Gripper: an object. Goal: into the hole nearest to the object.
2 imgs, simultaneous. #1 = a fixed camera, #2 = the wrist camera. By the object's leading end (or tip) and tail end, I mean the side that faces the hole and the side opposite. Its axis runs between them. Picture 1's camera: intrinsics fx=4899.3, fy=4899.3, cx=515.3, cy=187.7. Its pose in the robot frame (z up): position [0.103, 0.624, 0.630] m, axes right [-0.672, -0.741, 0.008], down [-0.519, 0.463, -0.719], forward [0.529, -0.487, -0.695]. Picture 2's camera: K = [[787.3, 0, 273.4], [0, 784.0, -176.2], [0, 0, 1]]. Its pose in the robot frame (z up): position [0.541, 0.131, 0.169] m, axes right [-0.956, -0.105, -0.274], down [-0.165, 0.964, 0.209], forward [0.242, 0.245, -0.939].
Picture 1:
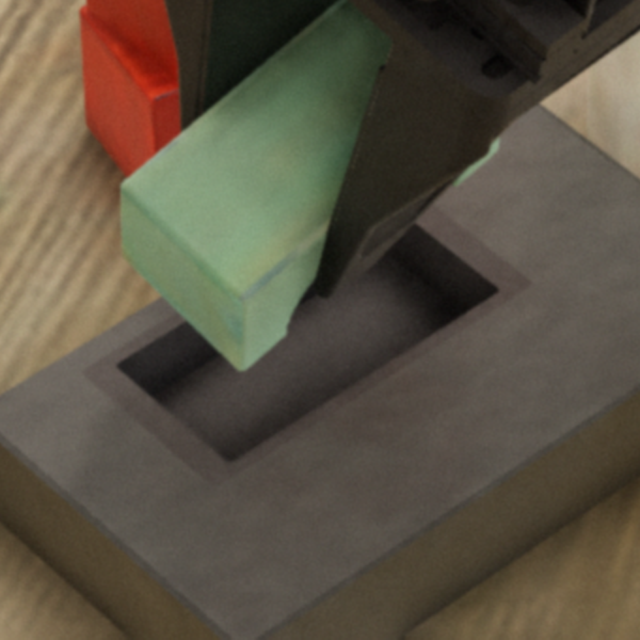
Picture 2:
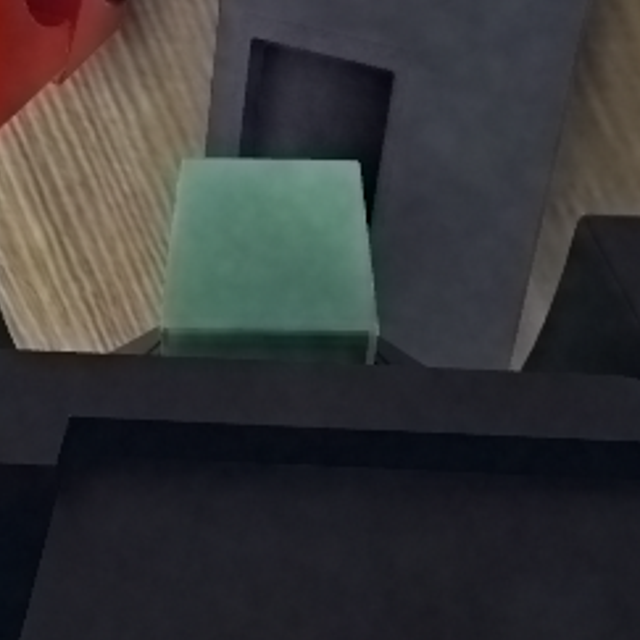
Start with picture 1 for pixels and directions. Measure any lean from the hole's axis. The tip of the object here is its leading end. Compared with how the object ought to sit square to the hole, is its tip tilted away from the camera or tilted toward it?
Away from the camera
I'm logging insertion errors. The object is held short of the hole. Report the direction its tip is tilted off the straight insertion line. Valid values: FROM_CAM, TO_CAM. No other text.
FROM_CAM
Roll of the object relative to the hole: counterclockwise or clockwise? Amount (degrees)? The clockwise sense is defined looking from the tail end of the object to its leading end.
3 degrees counterclockwise
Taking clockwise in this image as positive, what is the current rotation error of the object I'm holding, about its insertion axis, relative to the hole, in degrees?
-3°
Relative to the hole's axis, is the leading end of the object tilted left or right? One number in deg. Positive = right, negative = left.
-1
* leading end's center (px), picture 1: (311, 203)
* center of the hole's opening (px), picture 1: (309, 327)
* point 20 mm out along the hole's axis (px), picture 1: (306, 245)
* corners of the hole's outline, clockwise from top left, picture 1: (114, 365), (384, 198), (501, 290), (229, 463)
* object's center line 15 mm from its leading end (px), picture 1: (312, 165)
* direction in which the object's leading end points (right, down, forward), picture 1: [-0.05, 0.42, 0.90]
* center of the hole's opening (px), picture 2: (304, 179)
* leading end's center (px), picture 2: (266, 272)
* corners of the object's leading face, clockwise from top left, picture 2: (180, 154), (360, 157), (338, 369), (189, 367)
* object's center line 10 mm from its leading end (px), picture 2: (266, 327)
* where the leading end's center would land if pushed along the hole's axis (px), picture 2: (304, 173)
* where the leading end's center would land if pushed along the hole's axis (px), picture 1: (315, 322)
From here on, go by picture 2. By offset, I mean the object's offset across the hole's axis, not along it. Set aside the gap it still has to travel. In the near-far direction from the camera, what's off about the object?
It's too near the camera.
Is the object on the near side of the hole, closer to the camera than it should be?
Yes
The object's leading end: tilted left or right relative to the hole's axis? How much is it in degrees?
19 degrees left
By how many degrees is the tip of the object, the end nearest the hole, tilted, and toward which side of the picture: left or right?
19° to the left
